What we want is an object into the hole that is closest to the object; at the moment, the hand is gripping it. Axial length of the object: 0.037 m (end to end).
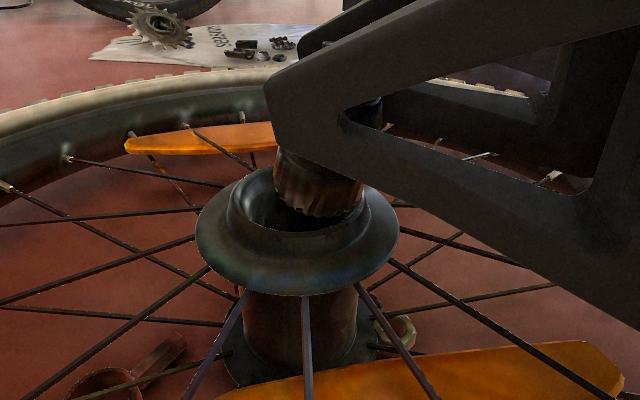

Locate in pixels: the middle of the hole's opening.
(298,192)
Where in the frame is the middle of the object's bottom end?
(315,189)
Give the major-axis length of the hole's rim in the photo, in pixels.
121
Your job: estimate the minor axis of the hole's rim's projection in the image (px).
67
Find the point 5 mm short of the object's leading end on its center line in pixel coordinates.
(319,175)
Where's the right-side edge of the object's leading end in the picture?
(357,194)
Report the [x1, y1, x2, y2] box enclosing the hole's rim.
[237, 163, 358, 230]
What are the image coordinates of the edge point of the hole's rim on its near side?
(296,230)
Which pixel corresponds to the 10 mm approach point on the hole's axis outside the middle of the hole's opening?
(297,161)
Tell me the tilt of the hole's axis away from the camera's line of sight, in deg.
56.9
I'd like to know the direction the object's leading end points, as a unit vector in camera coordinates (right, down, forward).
[-0.20, 0.71, 0.68]
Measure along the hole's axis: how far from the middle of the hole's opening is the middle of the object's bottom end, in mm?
4.1 mm
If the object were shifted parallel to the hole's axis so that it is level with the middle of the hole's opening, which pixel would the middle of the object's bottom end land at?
(315,201)
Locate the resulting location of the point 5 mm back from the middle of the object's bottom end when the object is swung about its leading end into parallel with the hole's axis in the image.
(316,173)
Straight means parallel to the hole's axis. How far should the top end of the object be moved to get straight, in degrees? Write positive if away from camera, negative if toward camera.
+9.6°
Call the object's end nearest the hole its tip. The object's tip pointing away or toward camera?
away
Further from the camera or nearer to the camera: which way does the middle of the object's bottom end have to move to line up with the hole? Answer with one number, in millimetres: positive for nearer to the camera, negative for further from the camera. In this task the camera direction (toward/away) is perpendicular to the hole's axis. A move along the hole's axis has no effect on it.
-4.7
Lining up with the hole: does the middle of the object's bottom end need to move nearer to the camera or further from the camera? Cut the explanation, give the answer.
further
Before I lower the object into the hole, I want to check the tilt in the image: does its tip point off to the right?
No
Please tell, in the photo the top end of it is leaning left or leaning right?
right
